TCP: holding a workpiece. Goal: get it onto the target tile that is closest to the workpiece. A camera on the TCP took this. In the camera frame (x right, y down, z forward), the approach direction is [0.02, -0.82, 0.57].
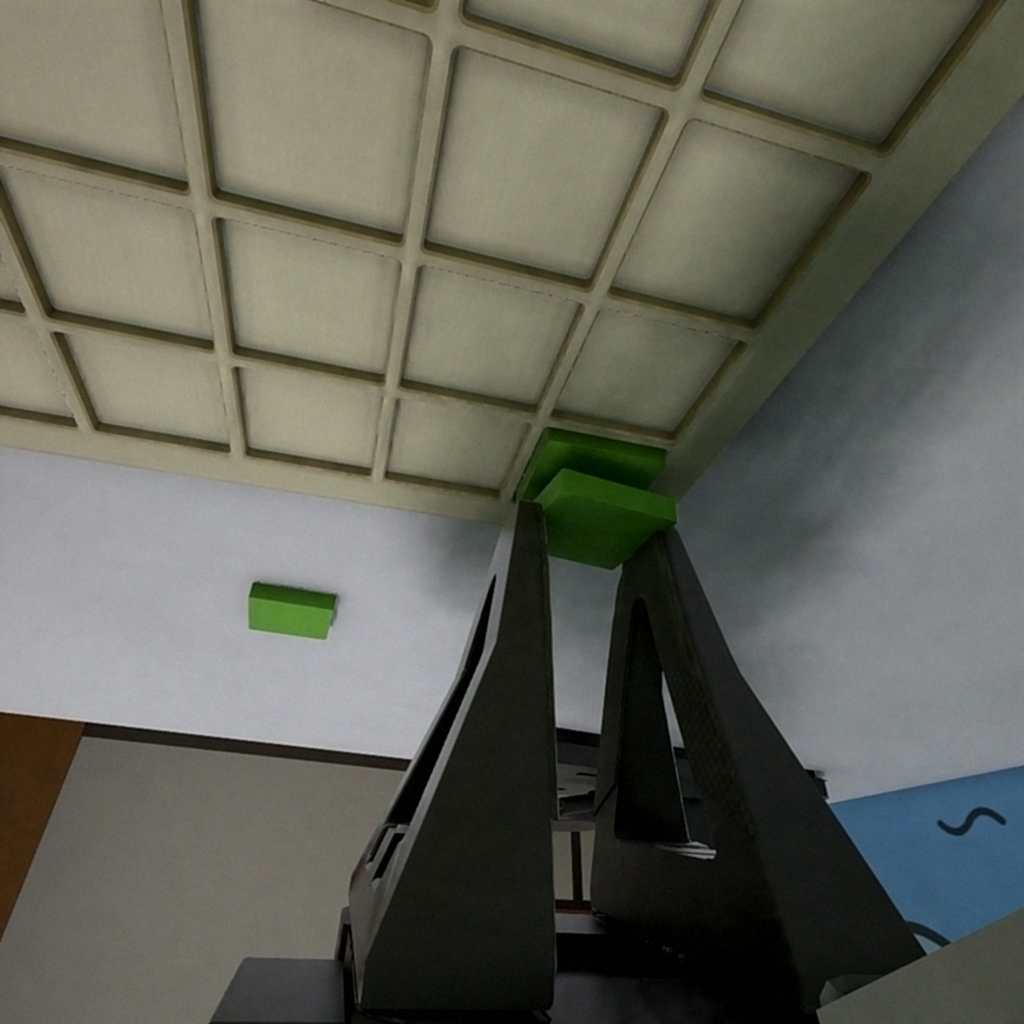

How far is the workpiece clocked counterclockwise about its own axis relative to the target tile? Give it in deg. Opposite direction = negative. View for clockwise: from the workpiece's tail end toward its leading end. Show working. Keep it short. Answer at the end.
Across its leading end, its midline runs from [534, 498] to [641, 526]
Matched to the target tile, that would run from [532, 502] to [645, 522]
So it's rolled about 8° clockwise
Final answer: -8
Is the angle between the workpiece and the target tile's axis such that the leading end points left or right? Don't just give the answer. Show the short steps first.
Leading end at [589, 512]
10 mm back along its center line: [590, 556]
If it were straight, that would be at [592, 554]
The difference has a component of 2.1 px left
At about 5.06 px/mm, that's 2.1 / 5.06 = 0.4 mm
Its tail end leans asin(0.4 / 10) = 2° that way, so its leading end points right
Final answer: right
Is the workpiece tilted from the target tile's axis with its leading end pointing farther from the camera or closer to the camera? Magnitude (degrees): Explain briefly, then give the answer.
If it were straight, the workpiece would be seen about 56° from end-on
It's seen about 60° from end-on
Its tail end leans 60 - 56 = 4° farther from the camera, so its leading end points closer to the camera
Final answer: closer, 4°
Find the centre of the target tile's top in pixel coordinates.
[587, 488]
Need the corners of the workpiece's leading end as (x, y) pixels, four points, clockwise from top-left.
[562, 466], [676, 499], [611, 549], [511, 525]
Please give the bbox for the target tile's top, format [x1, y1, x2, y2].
[514, 439, 668, 528]
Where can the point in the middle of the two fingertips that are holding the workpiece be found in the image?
[588, 521]
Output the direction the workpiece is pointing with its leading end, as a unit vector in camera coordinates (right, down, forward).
[0.05, -0.86, 0.50]
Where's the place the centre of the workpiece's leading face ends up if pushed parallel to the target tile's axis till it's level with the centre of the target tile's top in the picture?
[588, 488]
